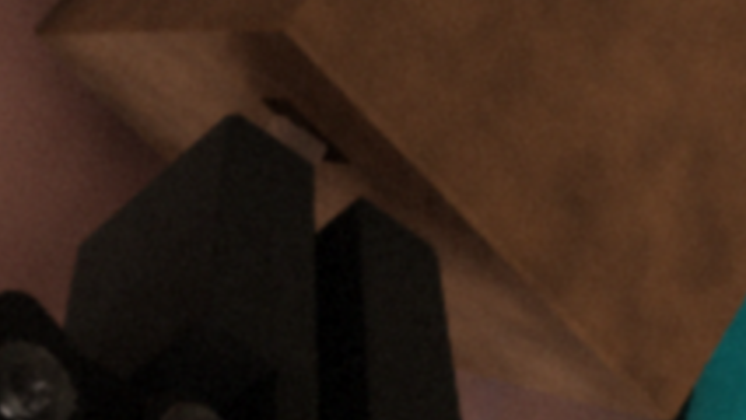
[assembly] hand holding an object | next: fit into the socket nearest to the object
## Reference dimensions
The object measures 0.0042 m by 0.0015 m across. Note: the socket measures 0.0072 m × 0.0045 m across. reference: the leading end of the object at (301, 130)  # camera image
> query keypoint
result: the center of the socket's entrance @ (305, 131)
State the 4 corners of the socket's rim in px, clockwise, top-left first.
(257, 97), (288, 98), (353, 164), (321, 161)
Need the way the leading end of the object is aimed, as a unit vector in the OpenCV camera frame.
[0.44, -0.80, 0.41]
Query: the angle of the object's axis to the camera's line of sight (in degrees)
74 degrees
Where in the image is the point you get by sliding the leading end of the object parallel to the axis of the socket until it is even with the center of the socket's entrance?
(310, 118)
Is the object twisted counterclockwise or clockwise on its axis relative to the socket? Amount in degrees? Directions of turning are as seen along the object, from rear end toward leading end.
Can't tell exactly from this view: probably between 10 degrees clockwise and 17 degrees counterclockwise. I'd look again from closer, or from another side.
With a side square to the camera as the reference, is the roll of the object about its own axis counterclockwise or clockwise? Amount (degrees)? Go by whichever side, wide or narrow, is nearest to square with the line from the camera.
Unclear from this view: probably between 21 degrees clockwise and 7 degrees counterclockwise. I'd look again from closer, or from another side.
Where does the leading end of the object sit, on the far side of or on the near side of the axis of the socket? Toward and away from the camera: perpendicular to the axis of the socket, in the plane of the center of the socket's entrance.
Near side
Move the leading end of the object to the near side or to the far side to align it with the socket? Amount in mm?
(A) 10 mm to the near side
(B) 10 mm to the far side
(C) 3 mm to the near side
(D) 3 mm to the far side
D
